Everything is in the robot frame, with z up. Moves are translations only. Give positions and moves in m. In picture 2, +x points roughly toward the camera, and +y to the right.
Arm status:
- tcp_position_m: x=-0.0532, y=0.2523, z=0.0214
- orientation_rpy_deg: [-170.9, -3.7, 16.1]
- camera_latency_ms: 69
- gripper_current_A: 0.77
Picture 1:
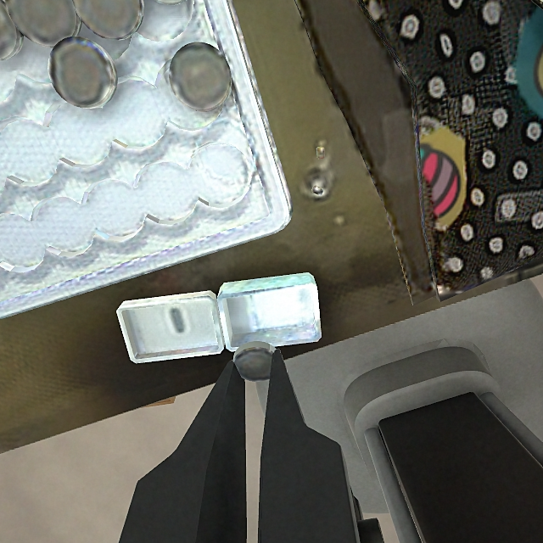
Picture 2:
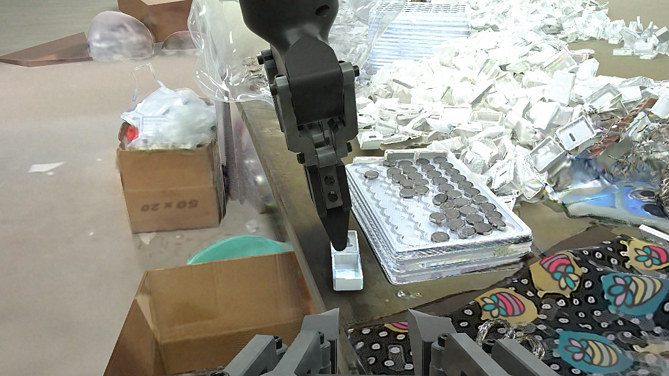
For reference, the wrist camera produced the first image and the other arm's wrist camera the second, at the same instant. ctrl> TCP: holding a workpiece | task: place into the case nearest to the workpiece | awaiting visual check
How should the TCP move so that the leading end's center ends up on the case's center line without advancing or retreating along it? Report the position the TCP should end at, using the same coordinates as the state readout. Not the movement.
x=-0.0497, y=0.2561, z=0.0214
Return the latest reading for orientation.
[-170.9, -3.7, 16.1]
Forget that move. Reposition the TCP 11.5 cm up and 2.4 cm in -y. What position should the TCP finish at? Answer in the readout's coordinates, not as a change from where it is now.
x=-0.0532, y=0.2283, z=0.1364
